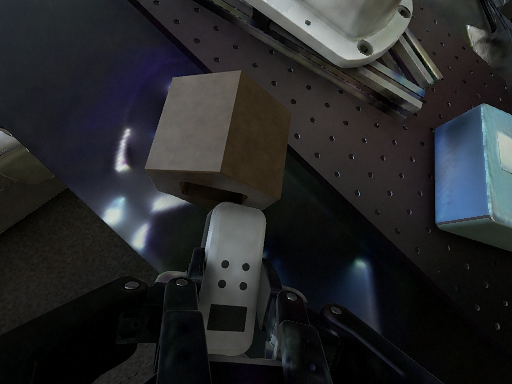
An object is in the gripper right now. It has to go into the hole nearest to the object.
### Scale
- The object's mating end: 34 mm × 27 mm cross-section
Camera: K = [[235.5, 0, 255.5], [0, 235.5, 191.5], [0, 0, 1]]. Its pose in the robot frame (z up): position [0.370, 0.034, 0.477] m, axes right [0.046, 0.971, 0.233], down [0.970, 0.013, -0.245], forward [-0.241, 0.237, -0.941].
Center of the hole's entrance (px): (213, 194)
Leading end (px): (237, 207)
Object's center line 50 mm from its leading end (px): (224, 290)
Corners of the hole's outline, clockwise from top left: (178, 180), (250, 195), (240, 206), (182, 194)
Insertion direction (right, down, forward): [0.15, -0.95, 0.28]
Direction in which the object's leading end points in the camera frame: [0.13, -0.94, 0.31]
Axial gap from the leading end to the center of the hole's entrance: 2.0 mm
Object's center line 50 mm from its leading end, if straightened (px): (223, 289)
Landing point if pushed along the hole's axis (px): (238, 204)
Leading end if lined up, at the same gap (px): (212, 198)

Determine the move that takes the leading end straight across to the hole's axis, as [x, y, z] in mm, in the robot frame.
[-3.5, -16.8, 12.6]

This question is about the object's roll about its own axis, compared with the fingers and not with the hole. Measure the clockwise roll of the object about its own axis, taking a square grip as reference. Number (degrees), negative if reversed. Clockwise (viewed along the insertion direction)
10

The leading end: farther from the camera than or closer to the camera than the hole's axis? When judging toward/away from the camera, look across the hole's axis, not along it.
Farther

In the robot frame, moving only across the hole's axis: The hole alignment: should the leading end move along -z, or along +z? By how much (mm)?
Can't tell exactly from this view: probably between 6.0 mm +z and 16.0 mm +z. I'd look again from closer, or from another side.

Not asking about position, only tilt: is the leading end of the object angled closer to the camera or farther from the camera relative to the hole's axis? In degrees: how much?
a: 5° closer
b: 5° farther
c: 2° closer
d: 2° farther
d

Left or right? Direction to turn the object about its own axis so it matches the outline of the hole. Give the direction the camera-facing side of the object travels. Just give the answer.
Left

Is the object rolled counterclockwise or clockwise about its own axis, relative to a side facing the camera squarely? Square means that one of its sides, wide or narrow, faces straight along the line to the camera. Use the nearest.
Clockwise

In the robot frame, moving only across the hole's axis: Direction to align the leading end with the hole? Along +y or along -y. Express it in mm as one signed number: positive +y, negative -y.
-16.8

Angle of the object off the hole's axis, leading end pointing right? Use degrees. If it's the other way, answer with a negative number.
-1
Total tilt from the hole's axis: 2°
